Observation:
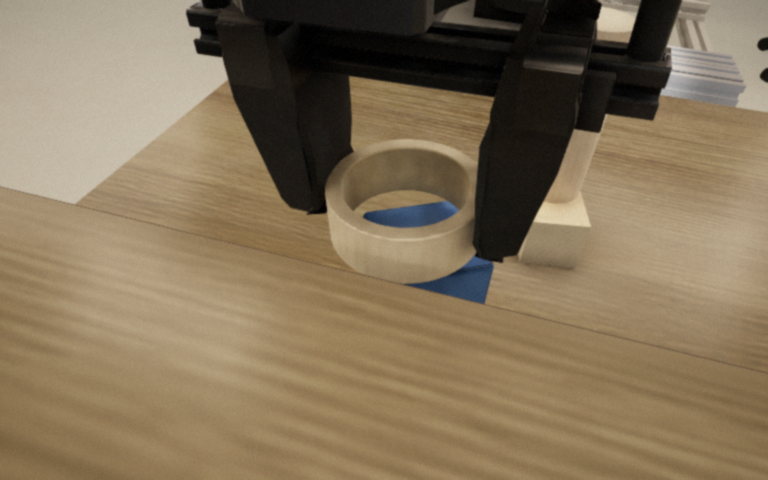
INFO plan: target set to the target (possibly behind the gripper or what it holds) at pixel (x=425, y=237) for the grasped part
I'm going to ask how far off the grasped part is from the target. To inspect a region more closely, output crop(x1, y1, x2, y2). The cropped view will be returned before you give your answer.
crop(300, 90, 570, 360)
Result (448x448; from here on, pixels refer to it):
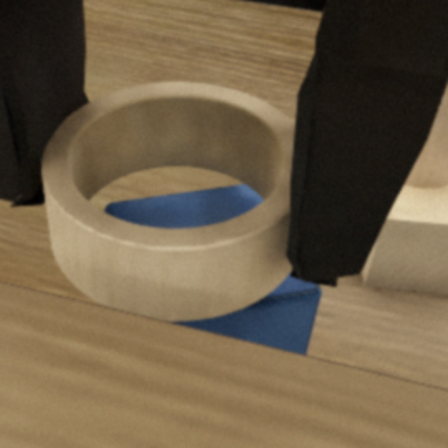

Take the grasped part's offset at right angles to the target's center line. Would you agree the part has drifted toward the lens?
Yes

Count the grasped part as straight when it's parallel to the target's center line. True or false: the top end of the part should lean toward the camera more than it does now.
False

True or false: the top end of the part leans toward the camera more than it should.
True

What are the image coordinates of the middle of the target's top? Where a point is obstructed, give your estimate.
[208, 244]

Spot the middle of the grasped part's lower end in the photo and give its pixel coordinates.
[176, 229]

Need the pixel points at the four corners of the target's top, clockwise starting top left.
[101, 200], [260, 178], [328, 292], [146, 323]

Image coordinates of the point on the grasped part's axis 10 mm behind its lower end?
[175, 181]

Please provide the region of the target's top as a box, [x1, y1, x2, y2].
[101, 178, 328, 323]

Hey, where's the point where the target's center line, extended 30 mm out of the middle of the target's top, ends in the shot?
[227, 87]

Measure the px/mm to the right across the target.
6.0

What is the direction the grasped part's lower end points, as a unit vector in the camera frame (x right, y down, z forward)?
[0.03, 0.72, 0.69]

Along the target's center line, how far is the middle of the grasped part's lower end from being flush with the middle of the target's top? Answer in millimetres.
3.3 mm

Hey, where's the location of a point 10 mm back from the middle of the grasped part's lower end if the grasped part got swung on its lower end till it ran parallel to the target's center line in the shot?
[180, 180]

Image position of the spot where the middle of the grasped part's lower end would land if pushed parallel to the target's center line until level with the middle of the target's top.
[174, 244]
